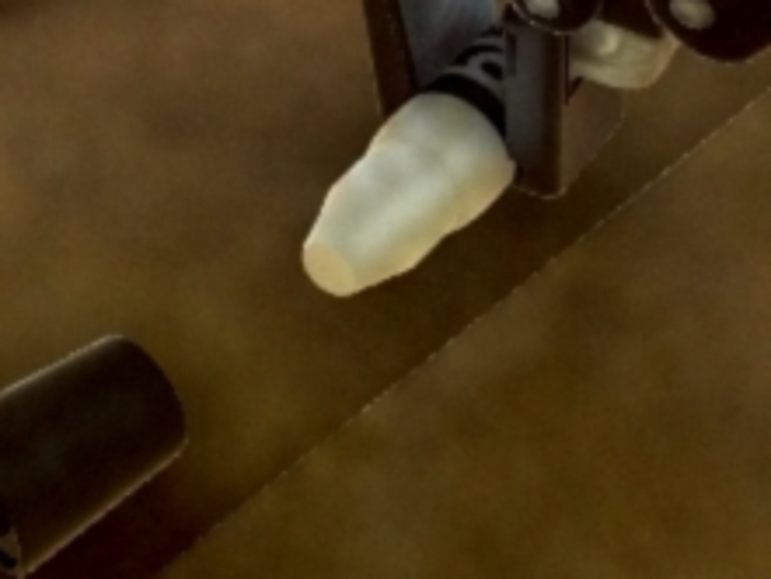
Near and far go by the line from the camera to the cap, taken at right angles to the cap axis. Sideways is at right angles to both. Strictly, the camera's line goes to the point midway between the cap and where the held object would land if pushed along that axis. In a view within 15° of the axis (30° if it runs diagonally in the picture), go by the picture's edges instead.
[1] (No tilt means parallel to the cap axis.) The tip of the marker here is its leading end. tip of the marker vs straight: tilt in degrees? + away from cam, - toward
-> -5°
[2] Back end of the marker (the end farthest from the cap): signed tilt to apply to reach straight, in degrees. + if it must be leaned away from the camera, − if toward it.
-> -5°
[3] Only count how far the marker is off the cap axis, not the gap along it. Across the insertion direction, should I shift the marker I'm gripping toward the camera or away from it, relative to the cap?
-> I should shift it toward the camera.
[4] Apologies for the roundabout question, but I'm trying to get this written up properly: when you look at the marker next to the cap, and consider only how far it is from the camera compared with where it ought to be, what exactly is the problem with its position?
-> It's too far from the camera
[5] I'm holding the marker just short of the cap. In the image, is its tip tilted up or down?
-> Down
